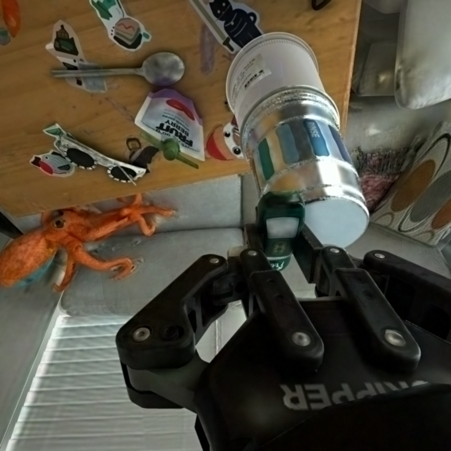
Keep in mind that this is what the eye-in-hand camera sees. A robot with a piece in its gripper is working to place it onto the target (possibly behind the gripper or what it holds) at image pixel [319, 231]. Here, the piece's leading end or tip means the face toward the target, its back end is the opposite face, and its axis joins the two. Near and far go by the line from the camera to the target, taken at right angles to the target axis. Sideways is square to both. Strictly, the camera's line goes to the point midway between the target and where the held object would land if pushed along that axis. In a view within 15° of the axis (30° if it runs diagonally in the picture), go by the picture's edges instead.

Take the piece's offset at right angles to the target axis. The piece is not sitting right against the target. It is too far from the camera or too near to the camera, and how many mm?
Too near to the camera, by 19.8 mm.
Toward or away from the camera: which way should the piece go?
Away from the camera
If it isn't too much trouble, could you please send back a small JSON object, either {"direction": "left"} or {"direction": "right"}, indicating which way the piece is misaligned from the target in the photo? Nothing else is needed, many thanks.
{"direction": "left"}
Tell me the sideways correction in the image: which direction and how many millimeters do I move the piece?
Right, 29.1 mm
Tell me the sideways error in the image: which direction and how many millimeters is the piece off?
Left, 29.1 mm
